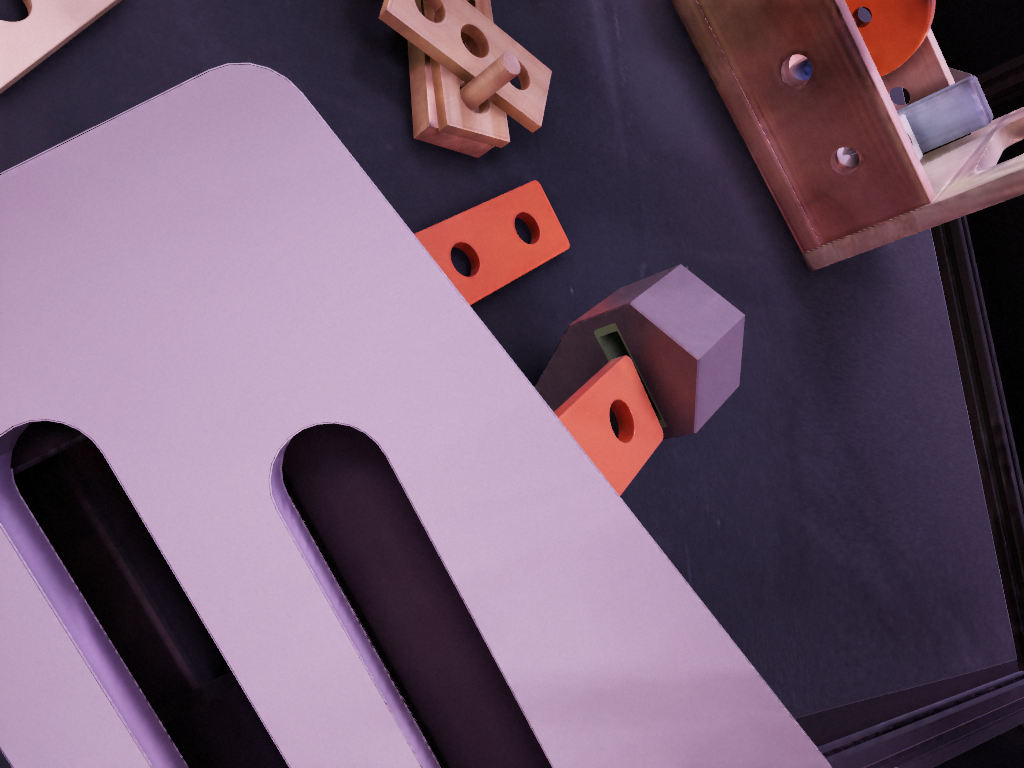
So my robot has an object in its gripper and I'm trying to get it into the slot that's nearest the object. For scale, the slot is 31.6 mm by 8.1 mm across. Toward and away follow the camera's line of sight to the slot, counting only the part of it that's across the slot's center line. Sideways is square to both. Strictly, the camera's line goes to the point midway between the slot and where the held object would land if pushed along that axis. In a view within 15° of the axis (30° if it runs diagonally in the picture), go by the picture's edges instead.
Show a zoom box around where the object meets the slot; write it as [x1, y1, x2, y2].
[560, 250, 790, 480]
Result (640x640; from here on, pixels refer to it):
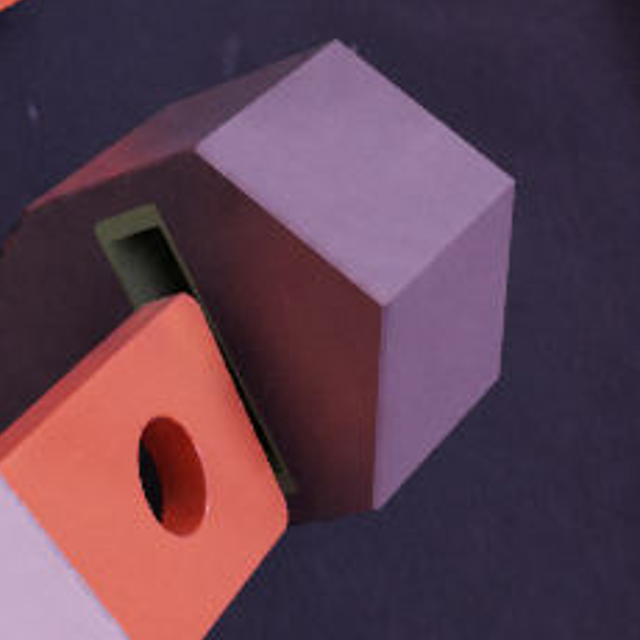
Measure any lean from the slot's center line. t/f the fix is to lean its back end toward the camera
false
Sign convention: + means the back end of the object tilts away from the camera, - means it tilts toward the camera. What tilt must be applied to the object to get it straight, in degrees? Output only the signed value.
+8
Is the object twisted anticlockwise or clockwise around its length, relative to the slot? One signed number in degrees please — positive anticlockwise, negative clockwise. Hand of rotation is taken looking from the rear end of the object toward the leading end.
-3
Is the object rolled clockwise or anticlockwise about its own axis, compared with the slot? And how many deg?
3 degrees clockwise
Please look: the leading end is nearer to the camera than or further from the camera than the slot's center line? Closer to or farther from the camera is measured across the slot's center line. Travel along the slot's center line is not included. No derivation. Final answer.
Nearer
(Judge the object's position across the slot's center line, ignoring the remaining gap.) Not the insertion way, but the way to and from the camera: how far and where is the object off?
2.6 mm too close to the camera
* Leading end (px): (221, 408)
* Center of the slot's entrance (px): (194, 358)
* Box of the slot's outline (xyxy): [105, 224, 284, 485]
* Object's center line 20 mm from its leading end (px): (146, 489)
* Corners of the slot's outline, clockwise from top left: (105, 243), (159, 224), (284, 473), (228, 485)
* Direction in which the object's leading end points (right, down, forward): [0.51, -0.40, 0.76]
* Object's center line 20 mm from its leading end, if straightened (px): (125, 497)
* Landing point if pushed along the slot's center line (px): (245, 386)
